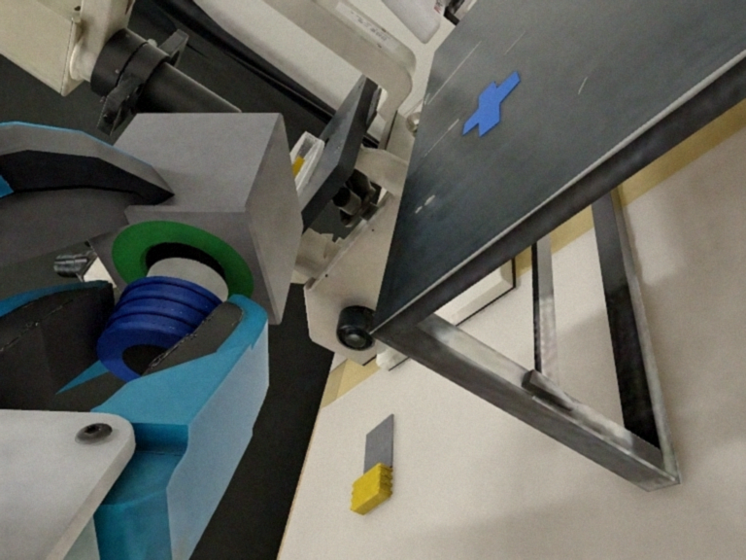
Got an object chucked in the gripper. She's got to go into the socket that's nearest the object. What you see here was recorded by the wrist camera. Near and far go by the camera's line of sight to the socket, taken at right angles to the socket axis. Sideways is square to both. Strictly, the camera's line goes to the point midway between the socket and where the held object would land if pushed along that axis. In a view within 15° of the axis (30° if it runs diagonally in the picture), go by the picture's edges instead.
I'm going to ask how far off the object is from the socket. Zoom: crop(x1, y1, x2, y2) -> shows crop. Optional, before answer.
crop(110, 200, 280, 370)
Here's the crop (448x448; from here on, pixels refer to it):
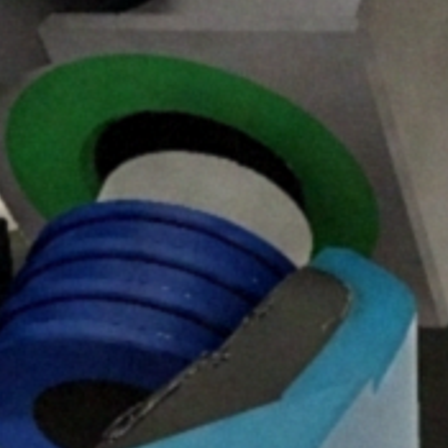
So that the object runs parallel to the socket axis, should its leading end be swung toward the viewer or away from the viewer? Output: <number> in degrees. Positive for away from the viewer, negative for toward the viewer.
-1
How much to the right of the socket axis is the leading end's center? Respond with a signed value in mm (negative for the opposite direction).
+3.6
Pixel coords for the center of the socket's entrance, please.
[195, 191]
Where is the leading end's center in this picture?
[209, 220]
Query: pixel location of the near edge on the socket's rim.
[222, 125]
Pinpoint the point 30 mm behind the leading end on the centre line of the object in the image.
[146, 377]
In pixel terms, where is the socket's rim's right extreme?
[301, 230]
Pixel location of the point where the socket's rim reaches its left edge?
[83, 151]
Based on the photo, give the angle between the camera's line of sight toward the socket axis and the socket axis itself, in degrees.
52°
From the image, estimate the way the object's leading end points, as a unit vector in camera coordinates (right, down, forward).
[0.04, -0.73, 0.68]
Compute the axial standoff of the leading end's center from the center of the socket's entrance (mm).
5.8 mm
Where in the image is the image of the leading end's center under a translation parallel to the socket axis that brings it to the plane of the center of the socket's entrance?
[220, 193]
